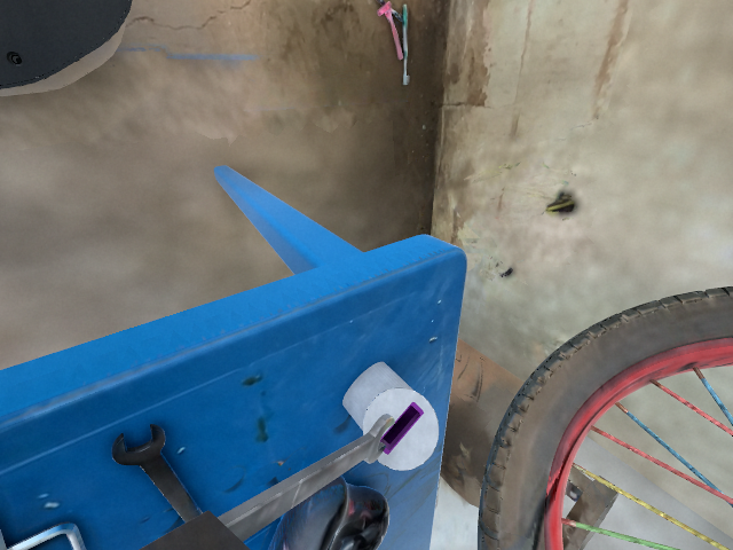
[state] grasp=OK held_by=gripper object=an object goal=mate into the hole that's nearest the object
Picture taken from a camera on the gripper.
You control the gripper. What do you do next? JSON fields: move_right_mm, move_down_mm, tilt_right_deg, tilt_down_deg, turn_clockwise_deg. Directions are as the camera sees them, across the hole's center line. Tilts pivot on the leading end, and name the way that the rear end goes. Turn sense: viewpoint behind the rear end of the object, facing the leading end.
{"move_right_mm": 8.9, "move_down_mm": 0.2, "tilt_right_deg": 25, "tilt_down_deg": -7, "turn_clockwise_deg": 18}

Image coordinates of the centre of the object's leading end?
[387, 432]

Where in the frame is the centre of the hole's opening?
[400, 427]

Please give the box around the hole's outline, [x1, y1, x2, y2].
[379, 404, 421, 451]

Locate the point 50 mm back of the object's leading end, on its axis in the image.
[344, 459]

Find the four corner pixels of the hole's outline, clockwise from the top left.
[411, 404], [421, 414], [389, 451], [379, 441]

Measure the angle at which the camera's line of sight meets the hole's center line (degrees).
6°

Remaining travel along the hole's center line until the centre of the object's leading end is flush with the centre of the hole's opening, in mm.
Unclear from nearly end-on: about 20 to 47 mm. A side view would settle it.

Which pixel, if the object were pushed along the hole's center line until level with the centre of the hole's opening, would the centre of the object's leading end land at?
[387, 427]

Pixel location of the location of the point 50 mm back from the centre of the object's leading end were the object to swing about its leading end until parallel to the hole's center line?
[387, 446]

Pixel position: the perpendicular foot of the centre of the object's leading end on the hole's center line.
[402, 433]
